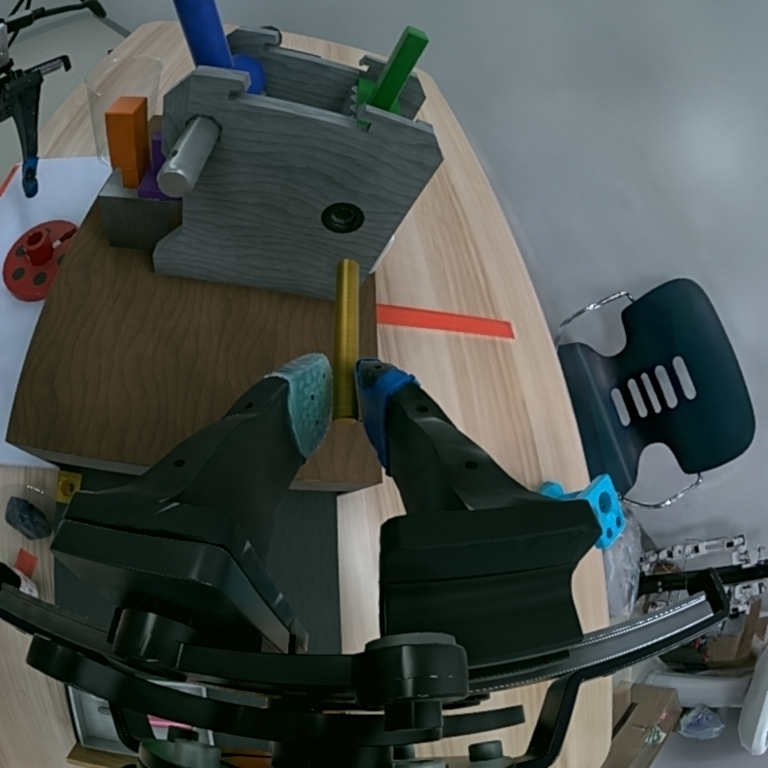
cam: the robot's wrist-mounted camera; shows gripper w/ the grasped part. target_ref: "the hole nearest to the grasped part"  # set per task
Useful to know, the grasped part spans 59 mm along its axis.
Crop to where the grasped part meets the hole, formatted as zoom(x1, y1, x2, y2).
zoom(270, 160, 450, 340)
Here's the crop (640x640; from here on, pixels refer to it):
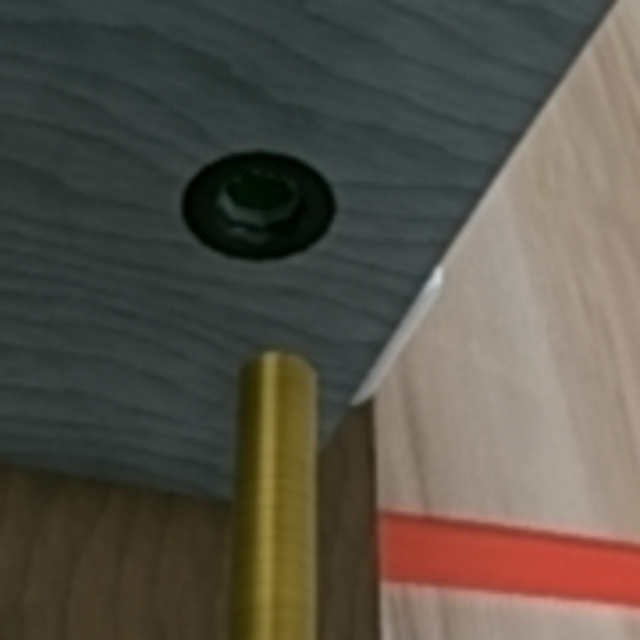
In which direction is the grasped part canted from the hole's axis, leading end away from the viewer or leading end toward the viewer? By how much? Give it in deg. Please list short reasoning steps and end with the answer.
Leading end at [276, 373]
20 mm back along its center line: [272, 532]
If it were straight, that would be at [269, 532]
The difference has a component of 0.3 px toward the viewer
At about 5.71 px/mm, that's 0.3 / 5.71 = 0.1 mm
Its back end leans asin(0.1 / 20) = 0° that way
So: 0 deg
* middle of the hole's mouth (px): [259, 207]
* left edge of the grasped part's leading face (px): [238, 372]
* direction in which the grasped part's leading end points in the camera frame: [-0.03, -0.93, 0.38]
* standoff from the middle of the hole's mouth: 25.8 mm
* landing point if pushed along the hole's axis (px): [285, 207]
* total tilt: 1 deg
